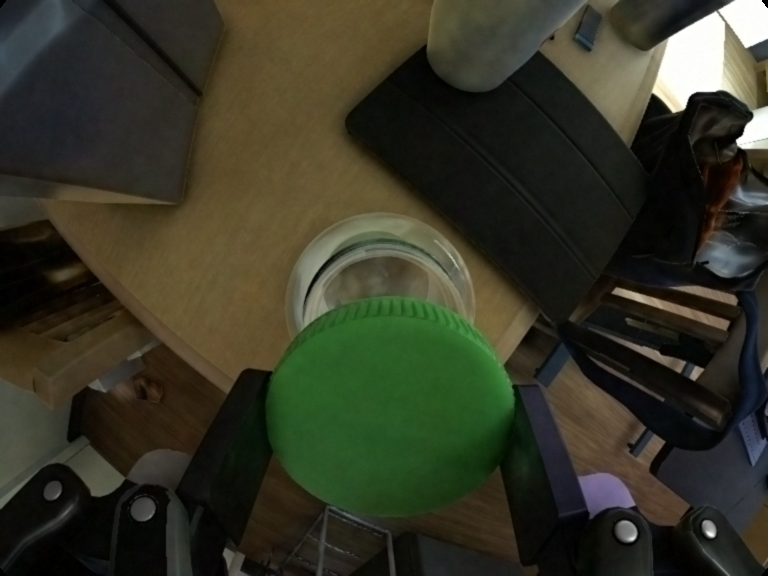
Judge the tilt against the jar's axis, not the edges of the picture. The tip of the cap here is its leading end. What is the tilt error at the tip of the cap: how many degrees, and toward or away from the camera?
4.5° toward the camera

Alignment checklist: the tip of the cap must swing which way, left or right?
left

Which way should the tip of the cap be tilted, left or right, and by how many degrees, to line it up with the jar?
Left, 4.7 degrees

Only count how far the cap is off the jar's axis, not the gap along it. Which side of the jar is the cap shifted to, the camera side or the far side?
The far side, 15.8 mm.

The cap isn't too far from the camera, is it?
Yes, it is.

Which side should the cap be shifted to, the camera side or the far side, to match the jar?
The camera side, 15.8 mm.
